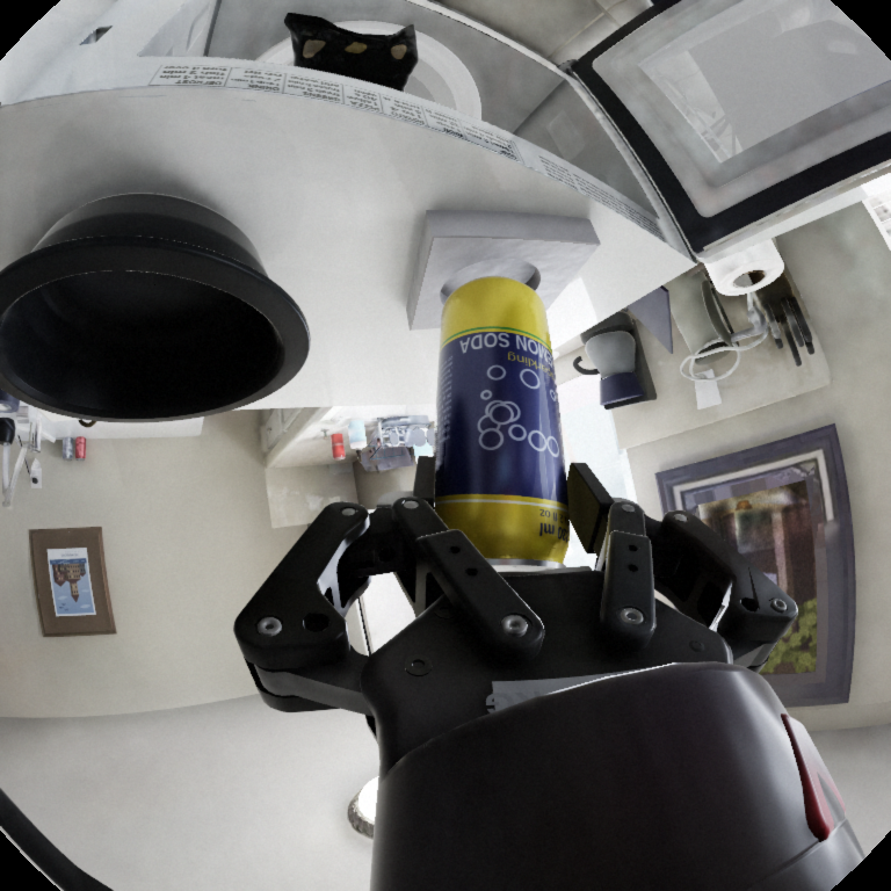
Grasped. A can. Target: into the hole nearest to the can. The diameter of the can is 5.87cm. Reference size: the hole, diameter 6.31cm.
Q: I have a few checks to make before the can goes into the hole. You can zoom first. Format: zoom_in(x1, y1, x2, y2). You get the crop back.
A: zoom_in(270, 190, 760, 680)
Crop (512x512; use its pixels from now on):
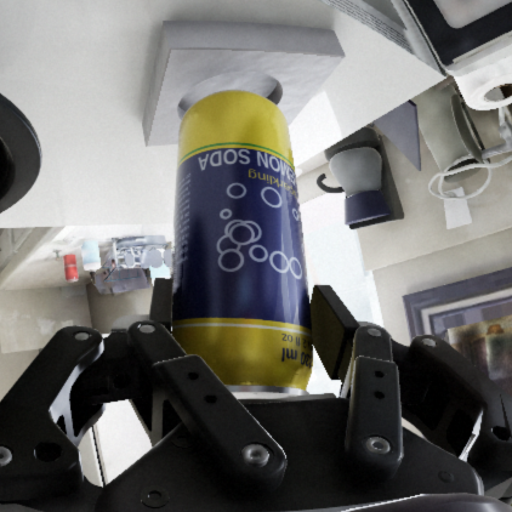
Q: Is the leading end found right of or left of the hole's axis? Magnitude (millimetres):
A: Left, 1 mm
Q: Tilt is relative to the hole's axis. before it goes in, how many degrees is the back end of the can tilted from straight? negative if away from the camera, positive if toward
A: +18°
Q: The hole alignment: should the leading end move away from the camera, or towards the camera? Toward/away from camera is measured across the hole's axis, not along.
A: Away
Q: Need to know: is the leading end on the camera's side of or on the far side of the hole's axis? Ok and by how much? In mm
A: Camera's side, 10 mm
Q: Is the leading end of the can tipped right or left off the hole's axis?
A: Right
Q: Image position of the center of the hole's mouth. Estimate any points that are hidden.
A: (230, 103)
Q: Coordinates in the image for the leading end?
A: (233, 123)
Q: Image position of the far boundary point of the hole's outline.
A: (236, 126)
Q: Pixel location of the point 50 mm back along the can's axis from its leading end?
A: (236, 197)
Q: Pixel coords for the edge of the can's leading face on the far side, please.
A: (239, 153)
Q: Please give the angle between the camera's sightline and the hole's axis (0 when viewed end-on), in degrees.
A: 59°
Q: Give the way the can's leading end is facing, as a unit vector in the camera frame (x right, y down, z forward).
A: [0.04, -0.90, 0.44]
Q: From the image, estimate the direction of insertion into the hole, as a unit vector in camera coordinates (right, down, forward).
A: [-0.18, -0.97, 0.18]
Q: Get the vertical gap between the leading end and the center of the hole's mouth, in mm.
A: 19 mm
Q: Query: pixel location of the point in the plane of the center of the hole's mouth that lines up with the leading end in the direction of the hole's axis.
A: (225, 95)
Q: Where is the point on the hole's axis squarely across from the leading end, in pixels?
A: (237, 130)
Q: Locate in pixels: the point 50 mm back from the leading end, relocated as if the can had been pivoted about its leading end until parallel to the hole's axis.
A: (254, 208)
